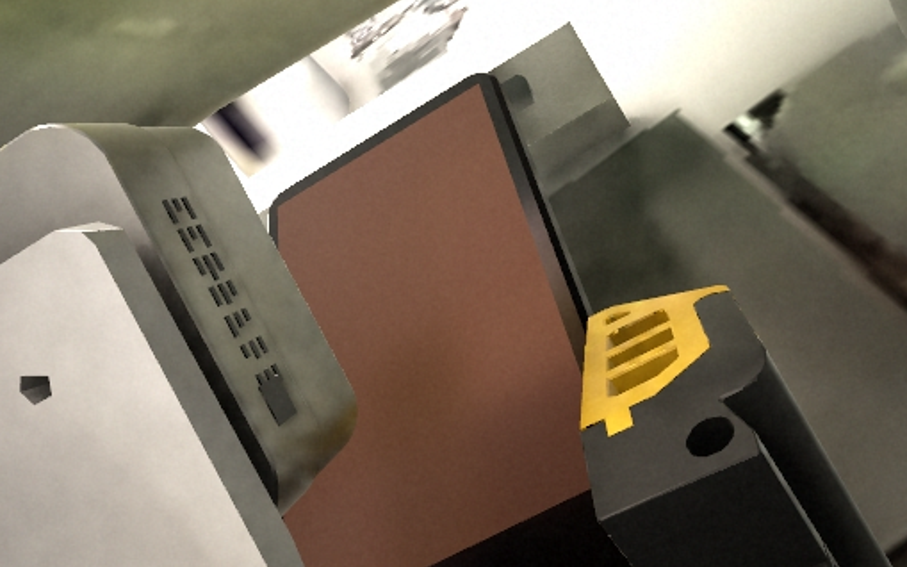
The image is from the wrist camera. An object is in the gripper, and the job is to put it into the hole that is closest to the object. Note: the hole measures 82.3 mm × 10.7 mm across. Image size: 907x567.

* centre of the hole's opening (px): (413, 156)
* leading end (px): (381, 141)
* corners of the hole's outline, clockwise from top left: (294, 210), (521, 71), (539, 100), (314, 234)
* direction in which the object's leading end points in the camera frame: [-0.16, -0.62, 0.77]
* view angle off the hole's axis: 24.6°
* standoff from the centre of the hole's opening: 1.5 mm
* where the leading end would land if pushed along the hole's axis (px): (381, 139)
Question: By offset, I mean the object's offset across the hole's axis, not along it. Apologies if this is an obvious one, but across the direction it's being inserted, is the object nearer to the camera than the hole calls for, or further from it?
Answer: nearer
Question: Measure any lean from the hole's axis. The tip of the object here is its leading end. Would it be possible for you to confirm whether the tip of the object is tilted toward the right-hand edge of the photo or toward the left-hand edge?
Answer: It is tilted toward the left-hand edge.
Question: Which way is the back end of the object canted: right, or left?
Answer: It's canted right.
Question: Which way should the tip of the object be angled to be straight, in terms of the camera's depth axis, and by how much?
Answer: Away from the camera, 10.6°
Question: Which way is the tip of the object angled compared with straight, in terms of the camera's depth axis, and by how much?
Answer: Toward the camera, 10.6°
